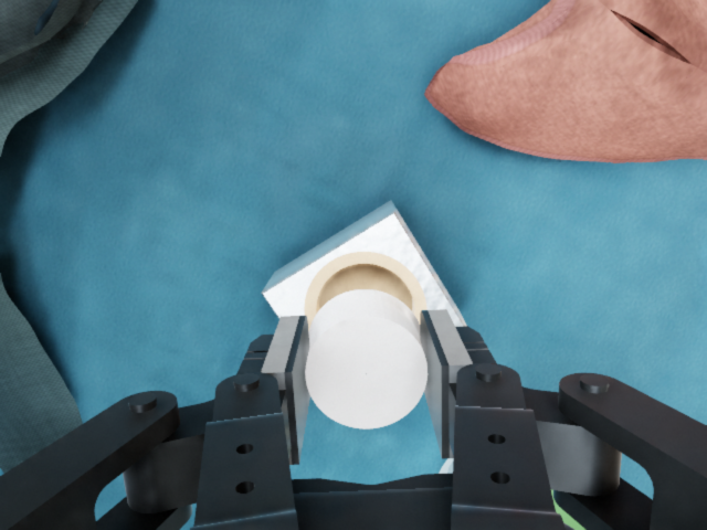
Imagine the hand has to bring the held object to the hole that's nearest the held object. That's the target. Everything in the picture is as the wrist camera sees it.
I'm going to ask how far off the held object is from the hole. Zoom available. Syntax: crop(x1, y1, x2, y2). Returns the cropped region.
crop(230, 220, 450, 440)
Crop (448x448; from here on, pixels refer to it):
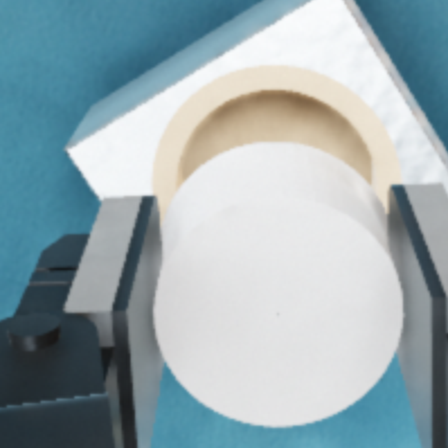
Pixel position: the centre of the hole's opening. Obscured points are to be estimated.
[276, 188]
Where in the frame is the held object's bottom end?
[277, 257]
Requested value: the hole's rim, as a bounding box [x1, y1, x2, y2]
[176, 89, 377, 283]
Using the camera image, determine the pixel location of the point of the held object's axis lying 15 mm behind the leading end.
[278, 302]
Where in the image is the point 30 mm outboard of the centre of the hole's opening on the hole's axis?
[275, 255]
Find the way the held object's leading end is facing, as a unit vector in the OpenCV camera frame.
[0.01, -0.24, 0.97]
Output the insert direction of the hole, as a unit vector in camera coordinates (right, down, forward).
[0.03, -0.23, 0.97]
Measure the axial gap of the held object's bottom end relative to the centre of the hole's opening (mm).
35.7 mm
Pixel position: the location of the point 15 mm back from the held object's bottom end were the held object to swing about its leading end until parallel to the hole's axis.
[276, 301]
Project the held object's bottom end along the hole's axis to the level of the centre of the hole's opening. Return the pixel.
[278, 177]
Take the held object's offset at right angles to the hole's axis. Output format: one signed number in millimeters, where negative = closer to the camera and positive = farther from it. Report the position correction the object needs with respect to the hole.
1.9
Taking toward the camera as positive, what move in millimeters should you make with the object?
-1.9 mm
